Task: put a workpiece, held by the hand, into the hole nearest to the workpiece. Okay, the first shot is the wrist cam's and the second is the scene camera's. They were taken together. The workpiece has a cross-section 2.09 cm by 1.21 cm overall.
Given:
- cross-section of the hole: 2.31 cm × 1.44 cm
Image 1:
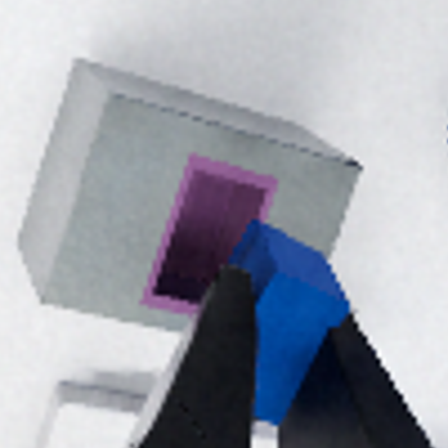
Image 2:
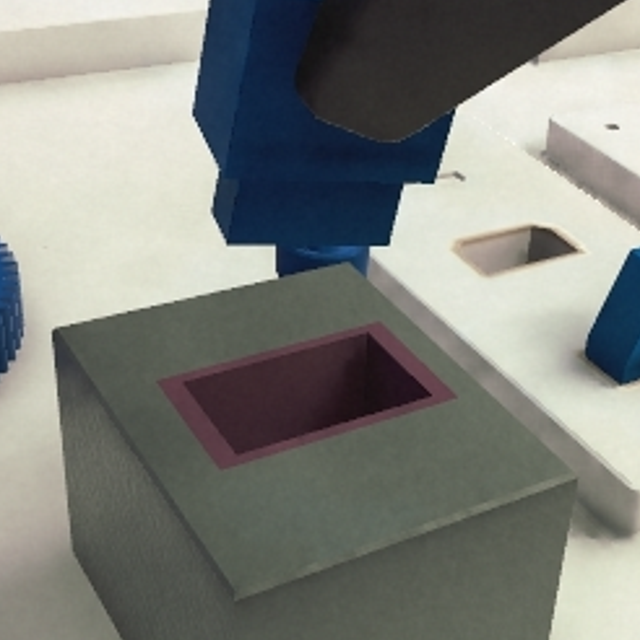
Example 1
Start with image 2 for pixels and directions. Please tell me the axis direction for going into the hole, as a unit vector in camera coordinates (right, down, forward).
[-0.10, 0.84, 0.53]
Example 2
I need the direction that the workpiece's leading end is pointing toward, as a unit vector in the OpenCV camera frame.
[-0.27, 0.80, 0.54]
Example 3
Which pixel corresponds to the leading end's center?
(298, 224)
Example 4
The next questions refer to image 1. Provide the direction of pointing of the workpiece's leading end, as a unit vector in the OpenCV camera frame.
[-0.16, -0.35, 0.92]
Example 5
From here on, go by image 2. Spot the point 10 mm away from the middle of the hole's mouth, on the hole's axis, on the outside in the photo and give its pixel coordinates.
(310, 310)
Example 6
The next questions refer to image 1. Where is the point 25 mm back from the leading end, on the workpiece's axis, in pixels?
(275, 348)
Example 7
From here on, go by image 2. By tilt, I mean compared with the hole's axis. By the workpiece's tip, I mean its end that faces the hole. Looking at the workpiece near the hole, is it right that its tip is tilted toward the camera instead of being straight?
No
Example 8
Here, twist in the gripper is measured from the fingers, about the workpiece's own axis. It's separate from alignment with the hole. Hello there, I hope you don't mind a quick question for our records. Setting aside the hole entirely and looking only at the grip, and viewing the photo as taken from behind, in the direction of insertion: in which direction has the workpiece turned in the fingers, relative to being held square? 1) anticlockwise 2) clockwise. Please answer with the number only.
2
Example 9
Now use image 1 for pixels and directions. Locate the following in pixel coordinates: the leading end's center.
(248, 271)
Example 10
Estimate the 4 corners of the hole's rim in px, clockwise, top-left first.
(194, 168), (269, 189), (226, 311), (151, 293)
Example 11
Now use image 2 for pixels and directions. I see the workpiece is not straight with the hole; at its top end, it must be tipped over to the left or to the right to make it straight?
It must be tipped to the left.
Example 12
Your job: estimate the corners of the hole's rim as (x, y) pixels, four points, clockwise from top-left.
(179, 381), (368, 332), (433, 396), (236, 455)
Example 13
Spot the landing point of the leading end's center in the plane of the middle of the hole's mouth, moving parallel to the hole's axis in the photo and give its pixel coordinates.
(293, 394)
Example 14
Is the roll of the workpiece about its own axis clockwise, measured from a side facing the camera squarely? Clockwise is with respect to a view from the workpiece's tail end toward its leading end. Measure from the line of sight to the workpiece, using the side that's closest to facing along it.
no
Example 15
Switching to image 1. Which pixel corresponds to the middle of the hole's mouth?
(210, 241)
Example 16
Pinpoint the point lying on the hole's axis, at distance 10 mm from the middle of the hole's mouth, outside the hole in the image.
(227, 260)
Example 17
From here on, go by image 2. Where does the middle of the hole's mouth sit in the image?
(307, 388)
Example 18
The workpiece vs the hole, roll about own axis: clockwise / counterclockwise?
clockwise
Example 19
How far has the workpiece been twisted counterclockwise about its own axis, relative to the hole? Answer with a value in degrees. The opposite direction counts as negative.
-8.4
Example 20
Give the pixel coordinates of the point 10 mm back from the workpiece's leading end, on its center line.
(318, 134)
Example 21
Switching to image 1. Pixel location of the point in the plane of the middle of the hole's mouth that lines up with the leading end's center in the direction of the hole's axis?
(212, 231)
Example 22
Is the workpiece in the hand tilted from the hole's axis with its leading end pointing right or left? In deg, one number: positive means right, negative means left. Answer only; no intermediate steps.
9.1
